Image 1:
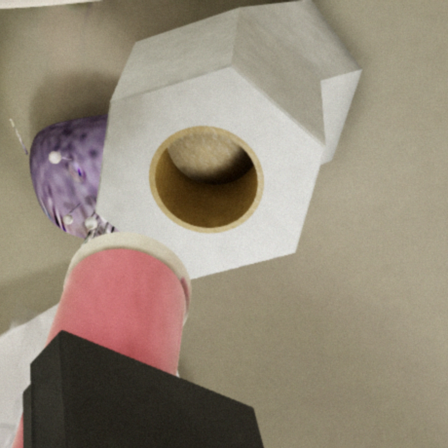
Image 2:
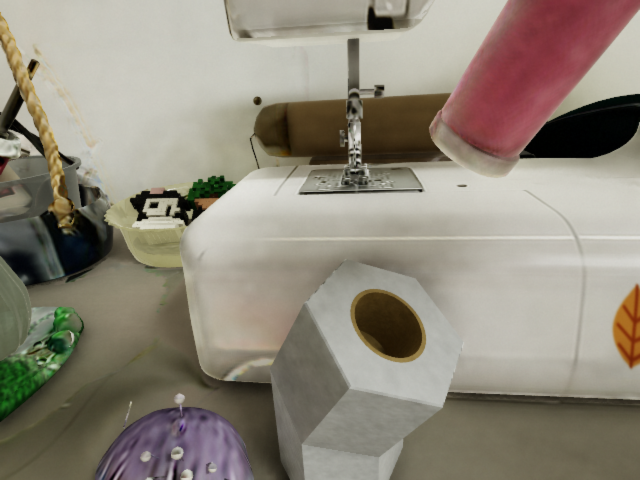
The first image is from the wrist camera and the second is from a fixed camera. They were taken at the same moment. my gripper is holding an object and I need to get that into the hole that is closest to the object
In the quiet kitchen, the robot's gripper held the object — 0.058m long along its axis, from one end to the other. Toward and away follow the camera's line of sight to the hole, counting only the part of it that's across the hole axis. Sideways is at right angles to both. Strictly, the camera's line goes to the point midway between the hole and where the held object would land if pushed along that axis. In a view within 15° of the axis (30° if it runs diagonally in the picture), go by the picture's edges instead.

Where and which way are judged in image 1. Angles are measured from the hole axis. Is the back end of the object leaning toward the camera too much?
No

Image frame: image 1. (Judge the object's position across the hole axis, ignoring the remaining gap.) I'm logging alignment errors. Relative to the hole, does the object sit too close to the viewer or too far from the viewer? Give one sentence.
It sits too close to the viewer.

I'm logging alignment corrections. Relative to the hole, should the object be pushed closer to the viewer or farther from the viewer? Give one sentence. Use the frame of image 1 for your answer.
It should be pushed farther from the viewer.

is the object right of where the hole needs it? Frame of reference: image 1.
no
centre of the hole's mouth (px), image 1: [206, 181]
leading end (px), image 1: [129, 284]
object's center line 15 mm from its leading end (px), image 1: [117, 340]
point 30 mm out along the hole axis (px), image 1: [194, 251]
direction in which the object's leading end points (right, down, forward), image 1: [0.07, -0.59, 0.80]
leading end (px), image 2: [467, 149]
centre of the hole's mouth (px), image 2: [388, 323]
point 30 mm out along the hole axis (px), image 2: [441, 256]
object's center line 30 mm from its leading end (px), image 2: [566, 11]
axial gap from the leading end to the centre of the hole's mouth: 54.3 mm
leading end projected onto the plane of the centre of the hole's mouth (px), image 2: [369, 293]
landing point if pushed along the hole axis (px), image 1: [166, 148]
